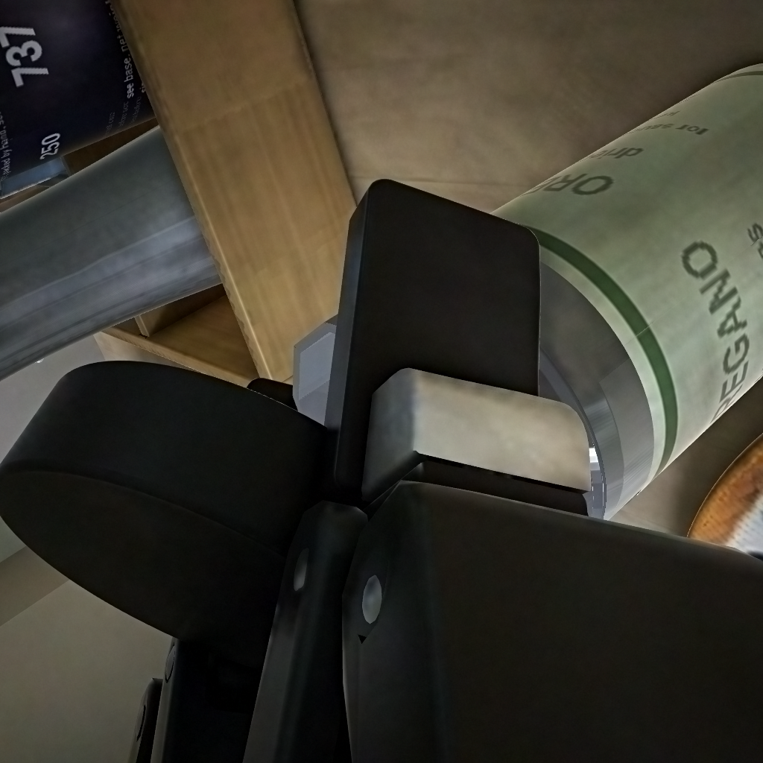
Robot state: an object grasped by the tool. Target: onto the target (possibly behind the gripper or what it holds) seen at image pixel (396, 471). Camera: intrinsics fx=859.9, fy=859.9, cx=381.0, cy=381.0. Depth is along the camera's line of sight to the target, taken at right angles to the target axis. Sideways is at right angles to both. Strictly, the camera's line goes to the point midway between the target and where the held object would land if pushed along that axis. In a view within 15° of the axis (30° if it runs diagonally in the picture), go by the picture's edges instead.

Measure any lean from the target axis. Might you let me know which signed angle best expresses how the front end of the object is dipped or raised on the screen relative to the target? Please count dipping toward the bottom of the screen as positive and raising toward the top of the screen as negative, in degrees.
-27°
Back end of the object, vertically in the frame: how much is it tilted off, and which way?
27°, down
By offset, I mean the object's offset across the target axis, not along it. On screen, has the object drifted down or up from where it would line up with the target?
Up
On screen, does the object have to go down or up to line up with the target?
Down
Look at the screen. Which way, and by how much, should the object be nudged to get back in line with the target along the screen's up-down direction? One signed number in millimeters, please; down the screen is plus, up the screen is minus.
+9.4 mm
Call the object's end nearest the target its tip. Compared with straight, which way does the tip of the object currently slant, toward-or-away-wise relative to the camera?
Away from the camera
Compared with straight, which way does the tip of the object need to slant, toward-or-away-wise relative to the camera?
Toward the camera
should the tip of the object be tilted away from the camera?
no
